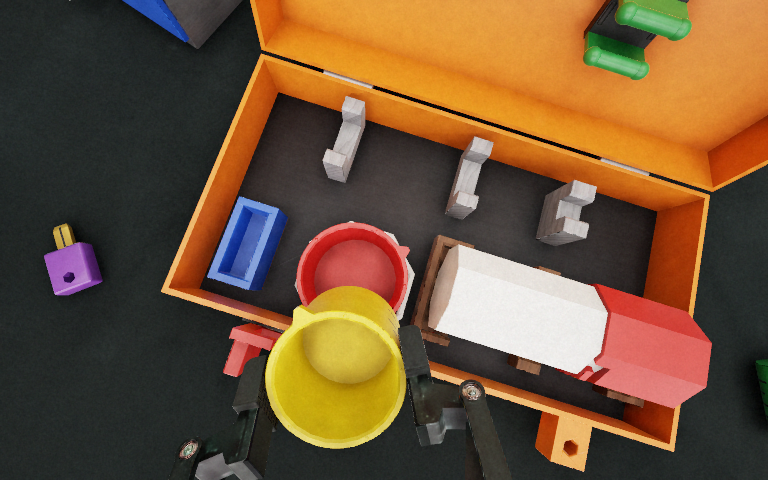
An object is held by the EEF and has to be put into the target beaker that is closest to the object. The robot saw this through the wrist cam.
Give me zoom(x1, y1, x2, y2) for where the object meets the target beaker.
zoom(180, 90, 570, 480)
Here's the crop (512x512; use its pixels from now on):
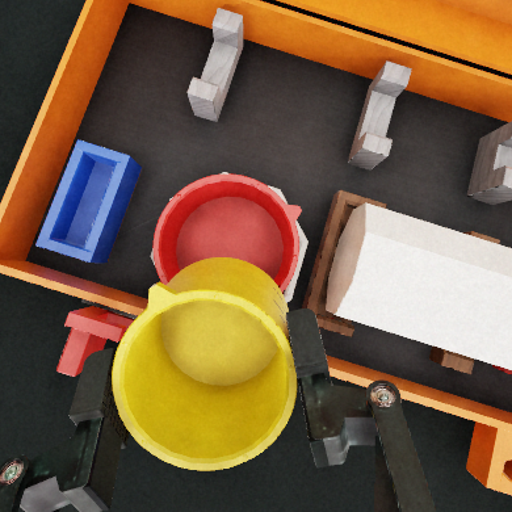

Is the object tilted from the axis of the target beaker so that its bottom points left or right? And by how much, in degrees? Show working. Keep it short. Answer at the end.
Bottom at [222, 323]
30 mm back along its center line: [211, 360]
If it were straight, that would be at [217, 336]
The difference has a component of 5.8 px left
At about 3.49 px/mm, that's 5.8 / 3.49 = 1.7 mm
Its tail end leans asin(1.7 / 30) = 3° that way, so its bottom points right
So: 3° right

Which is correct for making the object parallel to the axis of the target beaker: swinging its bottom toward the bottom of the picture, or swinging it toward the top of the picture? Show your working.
Bottom at [222, 323]
30 mm back along its center line: [211, 360]
If it were straight, that would be at [217, 336]
The difference has a component of 23.7 px toward the bottom of the picture
At about 3.62 px/mm, that's 23.7 / 3.62 = 6.5 mm
Its tail end leans asin(6.5 / 30) = 13° that way, so its bottom points toward the top of the picture
So: Down

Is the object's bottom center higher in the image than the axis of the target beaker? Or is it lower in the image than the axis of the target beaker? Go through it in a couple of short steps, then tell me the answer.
Bottom at [222, 323], target beaker at [226, 245]
Gap along the axis ≈ 7.4 mm
Pushed straight in, it lands at [223, 321]
Its miss has a component of 75.7 px toward the bottom of the picture
Scale that way ≈ 2.69 px/mm
Offset = 75.7 / 2.69 = 28.1 mm
So: Lower
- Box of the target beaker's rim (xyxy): [159, 180, 292, 313]
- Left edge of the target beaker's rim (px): [159, 245]
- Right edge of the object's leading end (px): [289, 324]
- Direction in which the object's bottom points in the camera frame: [0.00, -0.06, 1.00]
